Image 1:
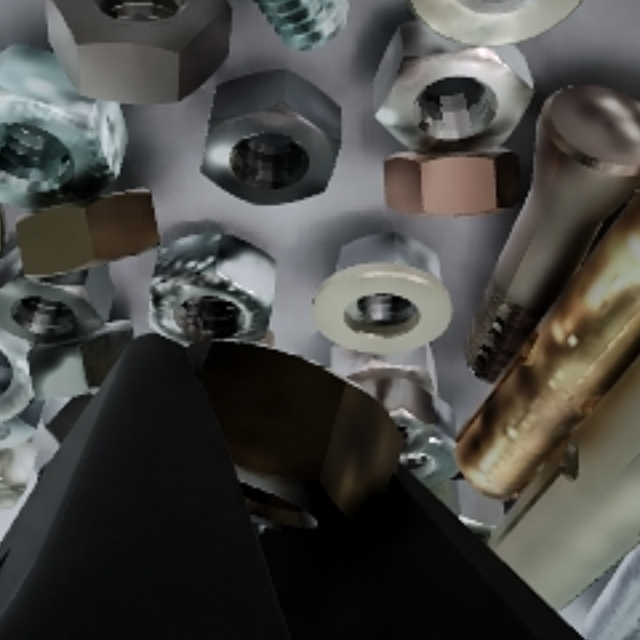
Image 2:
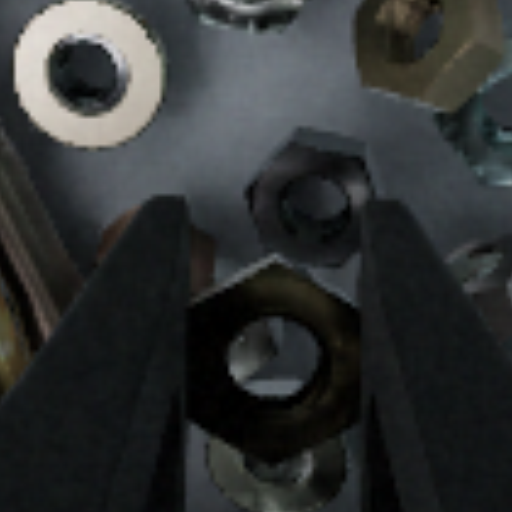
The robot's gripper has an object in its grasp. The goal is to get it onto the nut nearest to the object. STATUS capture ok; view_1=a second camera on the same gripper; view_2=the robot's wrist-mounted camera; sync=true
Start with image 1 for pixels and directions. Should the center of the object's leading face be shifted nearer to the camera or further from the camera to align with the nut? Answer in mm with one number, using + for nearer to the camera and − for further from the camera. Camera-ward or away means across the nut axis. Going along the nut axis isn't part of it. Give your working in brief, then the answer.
Image 1: leading end at (285, 388), nut at (269, 161)
Image 2: leading end at (272, 351), nut at (314, 209)
Let g be the gap along the axis, d the offset away from image 1's camera, and s the offset to the right in image 1
s ≈ 2.5 mm
In image 1 it looks 15.4 mm out along the axis: 0.71 g + 0.7 d - 0.02 s = 15.4
In image 2 it looks 12.6 mm out along the axis: 0.38 g - 0.68 d + 0.63 s = 12.6
Solving: g = 24.3 mm, d = -2.6 mm
So: -2.6

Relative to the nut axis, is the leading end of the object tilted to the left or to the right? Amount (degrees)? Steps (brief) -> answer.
Leading end at (285, 388)
10 mm back along its center line: (233, 548)
If it were straight, that would be at (278, 548)
The difference has a component of 45.2 px to the left
At about 16.74 px/mm, that's 45.2 / 16.74 = 2.7 mm
Its back end leans asin(2.7 / 10) = 16° that way, so its leading end points to the right
So: right, 16 deg

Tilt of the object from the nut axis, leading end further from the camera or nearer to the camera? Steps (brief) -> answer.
If it were straight, the object would be seen about 61° from end-on
It's seen about 73° from end-on
Its back end leans 73 - 61 = 12° further from the camera, so its leading end points nearer to the camera
So: nearer
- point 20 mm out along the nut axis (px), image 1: (253, 350)
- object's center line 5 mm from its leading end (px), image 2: (273, 362)
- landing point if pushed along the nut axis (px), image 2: (305, 242)
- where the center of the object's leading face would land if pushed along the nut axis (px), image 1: (296, 142)
